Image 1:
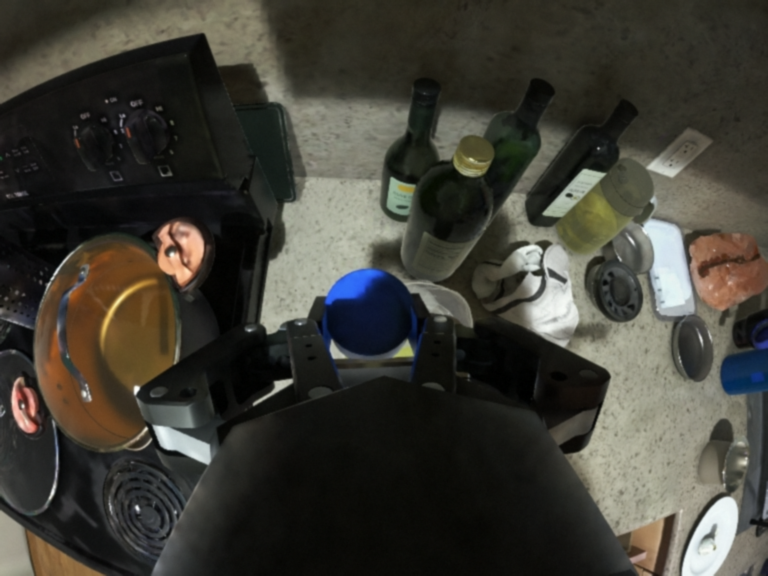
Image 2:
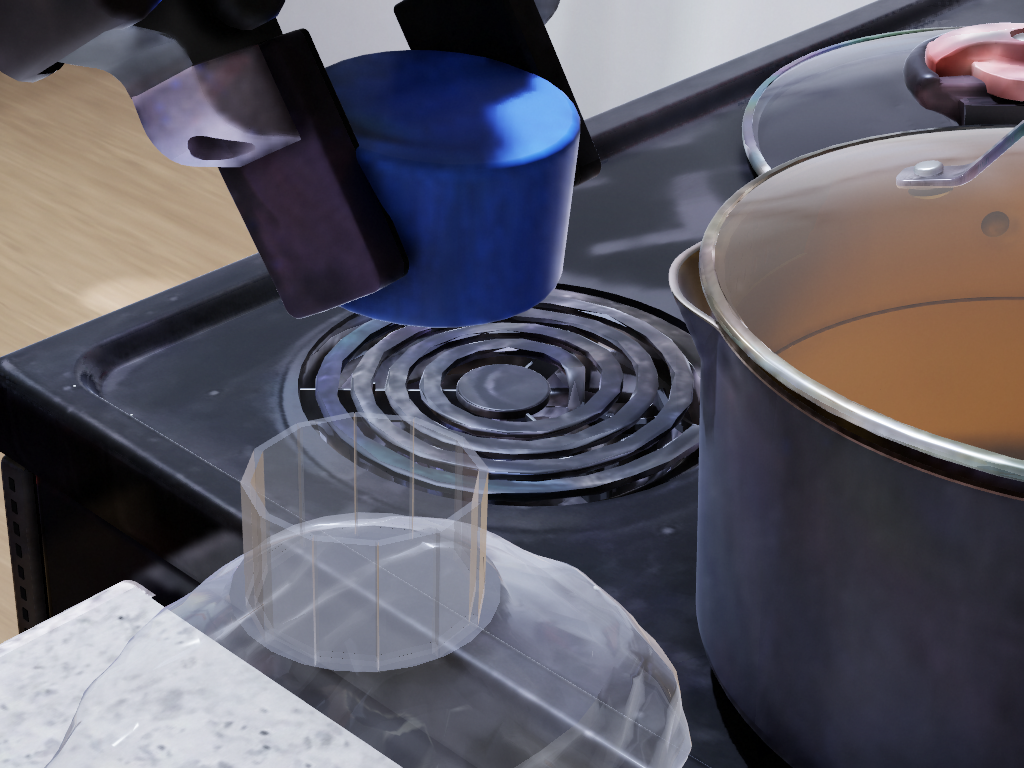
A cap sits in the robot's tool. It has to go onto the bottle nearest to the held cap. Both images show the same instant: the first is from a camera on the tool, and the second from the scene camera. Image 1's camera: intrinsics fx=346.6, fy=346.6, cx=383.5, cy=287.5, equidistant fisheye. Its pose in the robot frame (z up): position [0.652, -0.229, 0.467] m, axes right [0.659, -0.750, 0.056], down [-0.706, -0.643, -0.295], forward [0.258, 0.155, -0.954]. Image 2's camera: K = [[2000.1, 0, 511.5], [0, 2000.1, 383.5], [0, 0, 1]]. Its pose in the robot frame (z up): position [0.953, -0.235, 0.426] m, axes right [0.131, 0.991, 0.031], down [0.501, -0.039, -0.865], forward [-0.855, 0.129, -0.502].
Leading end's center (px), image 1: [369, 325]
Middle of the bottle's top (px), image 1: [410, 313]
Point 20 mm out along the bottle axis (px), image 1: [415, 305]
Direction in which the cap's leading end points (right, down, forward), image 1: [-0.04, 0.36, 0.93]
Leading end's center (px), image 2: [425, 261]
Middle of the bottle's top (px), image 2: [365, 475]
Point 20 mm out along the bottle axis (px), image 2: [365, 357]
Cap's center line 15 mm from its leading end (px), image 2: [432, 173]
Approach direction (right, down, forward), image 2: [-0.03, 0.86, 0.50]
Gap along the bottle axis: 22 mm
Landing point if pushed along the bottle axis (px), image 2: [424, 386]
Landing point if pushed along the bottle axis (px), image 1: [369, 332]
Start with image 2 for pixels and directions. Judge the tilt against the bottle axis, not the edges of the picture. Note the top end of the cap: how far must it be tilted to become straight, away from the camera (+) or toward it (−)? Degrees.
2°
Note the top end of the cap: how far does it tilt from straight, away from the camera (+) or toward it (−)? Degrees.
-2°
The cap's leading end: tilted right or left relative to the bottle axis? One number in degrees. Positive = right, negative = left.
-3
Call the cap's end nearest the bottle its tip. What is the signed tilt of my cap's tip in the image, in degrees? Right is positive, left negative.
-3°
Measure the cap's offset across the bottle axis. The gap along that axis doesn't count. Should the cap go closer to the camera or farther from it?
Closer
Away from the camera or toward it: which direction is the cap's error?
Away from the camera.
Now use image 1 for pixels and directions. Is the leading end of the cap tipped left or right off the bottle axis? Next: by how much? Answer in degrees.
1 deg right
